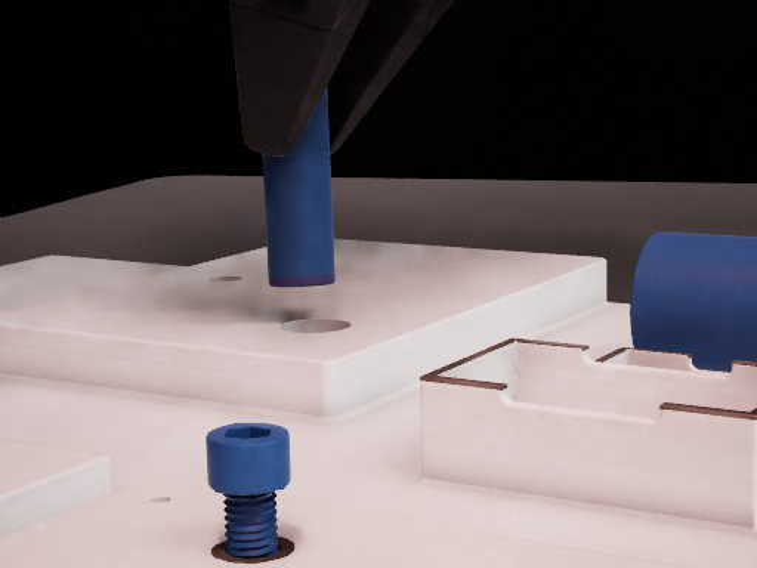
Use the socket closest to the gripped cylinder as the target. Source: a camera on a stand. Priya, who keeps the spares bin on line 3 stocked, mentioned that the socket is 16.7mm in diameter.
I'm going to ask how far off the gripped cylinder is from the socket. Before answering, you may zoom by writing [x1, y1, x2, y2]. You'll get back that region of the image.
[150, 90, 430, 370]
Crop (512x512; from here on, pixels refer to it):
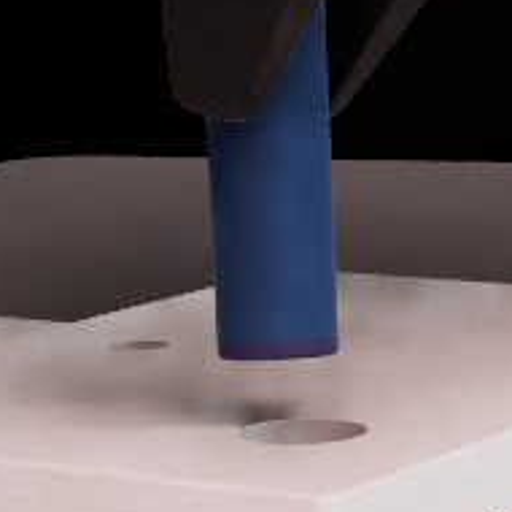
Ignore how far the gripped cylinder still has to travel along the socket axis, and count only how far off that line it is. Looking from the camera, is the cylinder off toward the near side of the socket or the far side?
Far side
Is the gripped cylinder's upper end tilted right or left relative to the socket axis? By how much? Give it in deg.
Left, 1 degree
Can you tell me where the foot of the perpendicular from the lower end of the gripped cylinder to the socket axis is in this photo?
[300, 362]
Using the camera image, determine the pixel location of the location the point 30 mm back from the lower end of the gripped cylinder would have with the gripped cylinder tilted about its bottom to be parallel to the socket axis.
[271, 127]
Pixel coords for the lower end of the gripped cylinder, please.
[278, 356]
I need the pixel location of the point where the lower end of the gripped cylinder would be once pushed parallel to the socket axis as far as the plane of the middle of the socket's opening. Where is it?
[280, 424]
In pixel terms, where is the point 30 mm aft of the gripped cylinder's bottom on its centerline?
[268, 126]
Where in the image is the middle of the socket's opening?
[302, 430]
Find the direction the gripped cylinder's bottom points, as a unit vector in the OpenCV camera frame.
[0.04, 1.00, 0.07]
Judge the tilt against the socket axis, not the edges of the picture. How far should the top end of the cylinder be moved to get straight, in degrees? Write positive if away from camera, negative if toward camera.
-6°
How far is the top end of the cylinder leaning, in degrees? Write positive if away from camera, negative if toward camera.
+6°
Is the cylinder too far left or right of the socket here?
left
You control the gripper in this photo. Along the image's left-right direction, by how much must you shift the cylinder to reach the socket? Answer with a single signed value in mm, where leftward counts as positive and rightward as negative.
-3 mm
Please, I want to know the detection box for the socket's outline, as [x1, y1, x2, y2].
[238, 417, 366, 444]
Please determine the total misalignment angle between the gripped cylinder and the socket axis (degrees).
6 degrees
